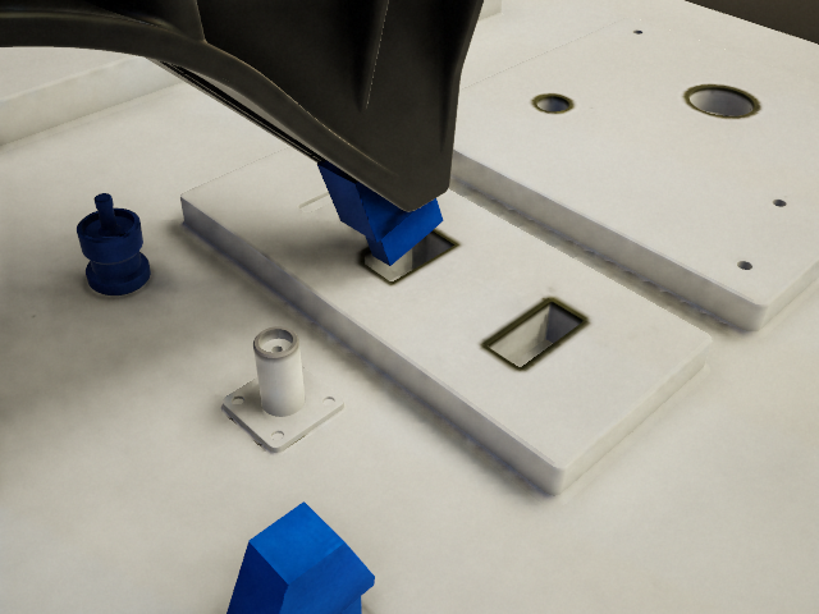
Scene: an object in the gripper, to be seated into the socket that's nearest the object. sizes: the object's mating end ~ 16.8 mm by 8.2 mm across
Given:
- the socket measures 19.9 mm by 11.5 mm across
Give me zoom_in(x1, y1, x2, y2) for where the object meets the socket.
zoom_in(290, 150, 490, 350)
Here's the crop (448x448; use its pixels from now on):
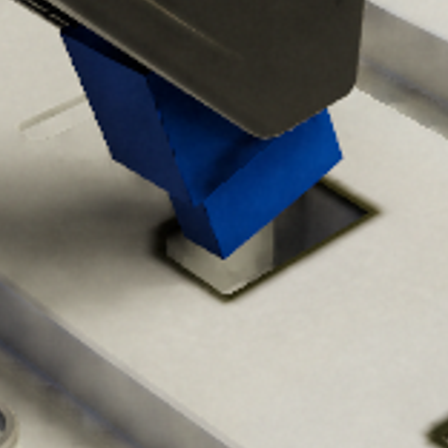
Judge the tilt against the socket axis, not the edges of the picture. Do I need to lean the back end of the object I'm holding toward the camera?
No.
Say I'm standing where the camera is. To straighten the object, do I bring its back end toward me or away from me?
Away
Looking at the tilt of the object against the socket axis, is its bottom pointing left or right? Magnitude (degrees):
right, 15°
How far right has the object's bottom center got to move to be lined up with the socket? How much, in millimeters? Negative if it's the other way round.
0.2
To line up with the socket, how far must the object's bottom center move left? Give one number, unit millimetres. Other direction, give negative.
-0.2
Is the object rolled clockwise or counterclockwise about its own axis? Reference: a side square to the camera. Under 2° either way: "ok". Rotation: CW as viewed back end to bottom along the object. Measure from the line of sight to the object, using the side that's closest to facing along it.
counterclockwise
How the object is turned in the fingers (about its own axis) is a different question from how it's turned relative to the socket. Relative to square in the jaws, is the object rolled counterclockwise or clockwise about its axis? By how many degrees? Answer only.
clockwise, 2°
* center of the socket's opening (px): (259, 226)
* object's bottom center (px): (257, 194)
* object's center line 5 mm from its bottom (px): (245, 157)
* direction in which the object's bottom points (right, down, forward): [0.23, 0.66, 0.71]
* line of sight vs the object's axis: 49°
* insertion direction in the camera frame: [-0.02, 0.77, 0.64]
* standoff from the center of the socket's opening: 3.7 mm
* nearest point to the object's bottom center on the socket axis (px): (260, 195)
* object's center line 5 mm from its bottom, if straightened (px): (258, 152)
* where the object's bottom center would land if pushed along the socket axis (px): (257, 224)
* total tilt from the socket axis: 16°
